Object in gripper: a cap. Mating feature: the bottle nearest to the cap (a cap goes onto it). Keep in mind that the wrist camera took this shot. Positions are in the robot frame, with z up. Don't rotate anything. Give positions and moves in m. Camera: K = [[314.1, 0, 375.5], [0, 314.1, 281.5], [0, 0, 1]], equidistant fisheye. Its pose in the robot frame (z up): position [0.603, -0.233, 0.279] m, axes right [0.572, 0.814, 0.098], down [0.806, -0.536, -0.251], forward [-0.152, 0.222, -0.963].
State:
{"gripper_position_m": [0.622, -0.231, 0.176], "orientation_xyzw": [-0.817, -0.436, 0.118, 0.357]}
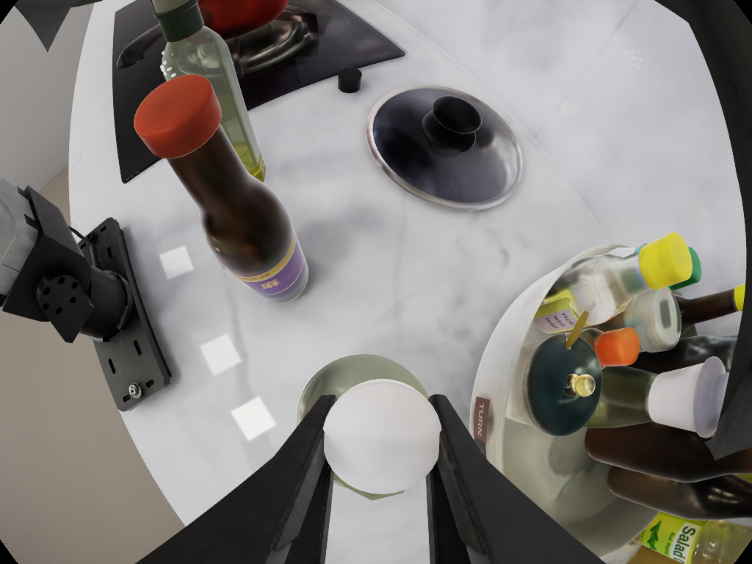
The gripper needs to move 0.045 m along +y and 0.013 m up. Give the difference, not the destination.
[0.000, 0.045, 0.013]
